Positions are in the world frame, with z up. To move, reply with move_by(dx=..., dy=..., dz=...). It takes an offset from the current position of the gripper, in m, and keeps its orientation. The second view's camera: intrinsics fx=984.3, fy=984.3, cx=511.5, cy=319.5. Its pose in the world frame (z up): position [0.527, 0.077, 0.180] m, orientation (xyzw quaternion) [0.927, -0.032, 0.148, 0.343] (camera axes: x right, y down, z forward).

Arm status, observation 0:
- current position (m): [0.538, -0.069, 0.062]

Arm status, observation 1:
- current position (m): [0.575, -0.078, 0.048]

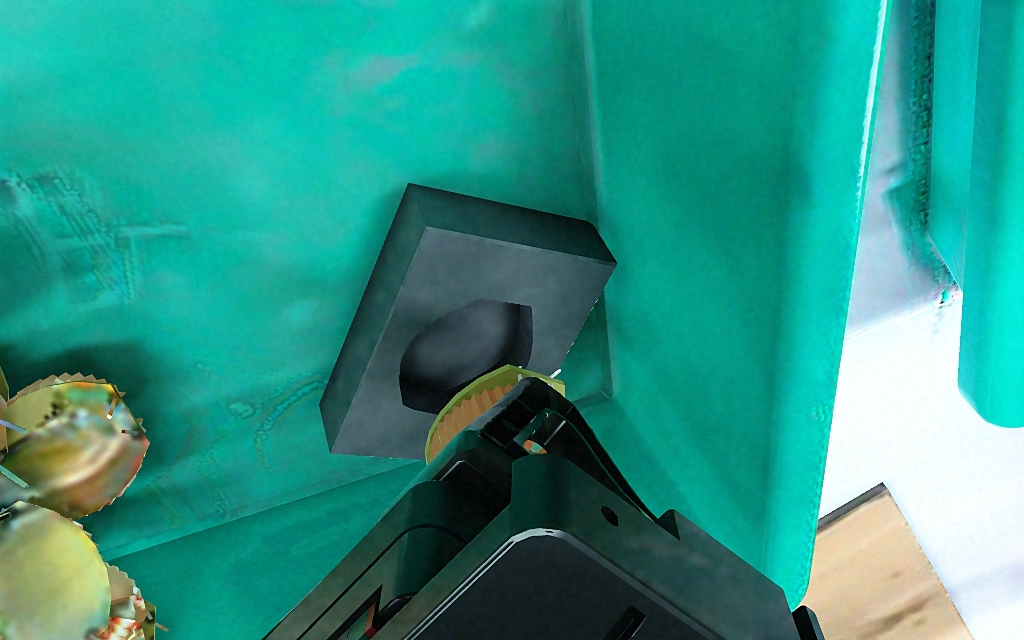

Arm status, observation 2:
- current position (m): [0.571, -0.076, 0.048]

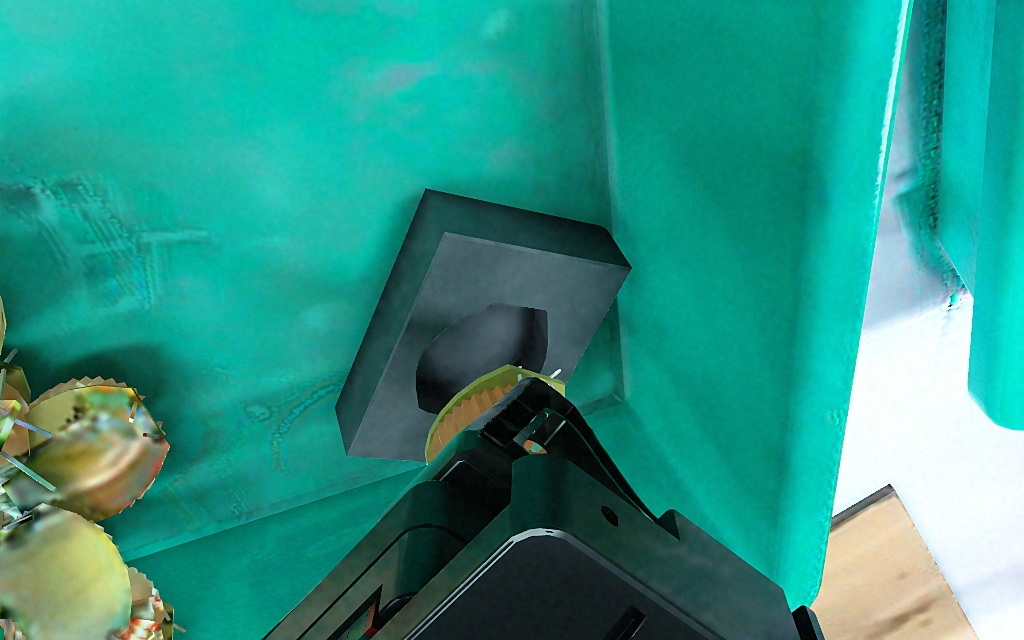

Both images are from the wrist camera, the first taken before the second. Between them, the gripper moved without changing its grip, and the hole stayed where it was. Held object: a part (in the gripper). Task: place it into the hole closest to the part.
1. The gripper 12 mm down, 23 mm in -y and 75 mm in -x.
move_by(dx=-0.075, dy=-0.023, dz=-0.012)
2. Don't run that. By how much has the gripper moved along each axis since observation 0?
[0.033, -0.007, -0.014]
